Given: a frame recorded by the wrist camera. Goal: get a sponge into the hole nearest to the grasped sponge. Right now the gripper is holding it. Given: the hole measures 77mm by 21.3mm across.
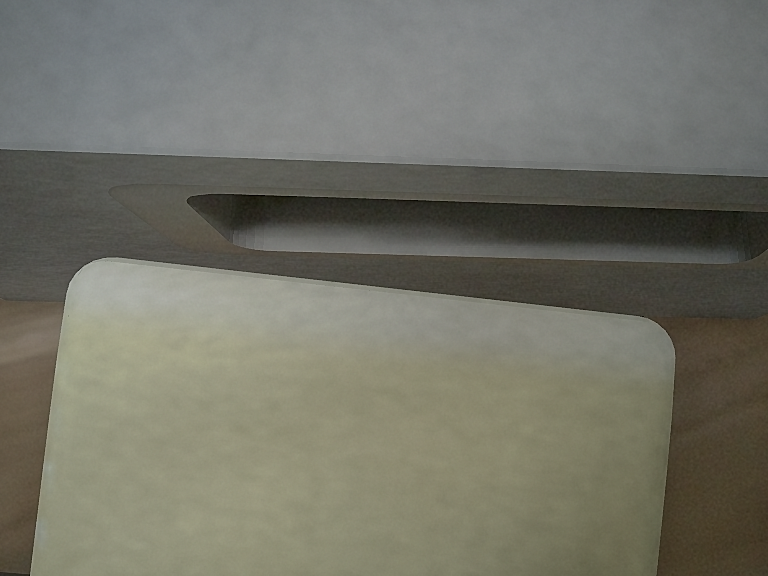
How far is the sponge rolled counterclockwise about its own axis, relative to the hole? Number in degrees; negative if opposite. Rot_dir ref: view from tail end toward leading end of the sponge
-2
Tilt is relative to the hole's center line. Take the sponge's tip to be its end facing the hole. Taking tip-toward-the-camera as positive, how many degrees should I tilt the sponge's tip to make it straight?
-11 degrees
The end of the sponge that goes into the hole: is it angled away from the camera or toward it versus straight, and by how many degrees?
Toward the camera, 11°
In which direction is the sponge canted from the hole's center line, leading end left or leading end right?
right
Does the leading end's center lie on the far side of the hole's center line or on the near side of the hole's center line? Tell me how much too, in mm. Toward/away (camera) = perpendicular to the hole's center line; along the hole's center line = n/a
near side, 1.5 mm
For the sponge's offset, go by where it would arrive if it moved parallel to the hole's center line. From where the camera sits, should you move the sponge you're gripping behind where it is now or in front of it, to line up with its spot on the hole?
Behind
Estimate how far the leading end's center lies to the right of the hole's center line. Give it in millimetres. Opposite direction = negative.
-13.6
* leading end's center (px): (392, 289)
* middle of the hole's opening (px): (498, 233)
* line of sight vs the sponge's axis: 87 degrees
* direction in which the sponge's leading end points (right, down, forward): [0.11, -0.99, 0.05]
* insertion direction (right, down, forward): [0.01, -0.97, 0.25]
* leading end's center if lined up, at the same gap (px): (500, 291)
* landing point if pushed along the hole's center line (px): (393, 231)
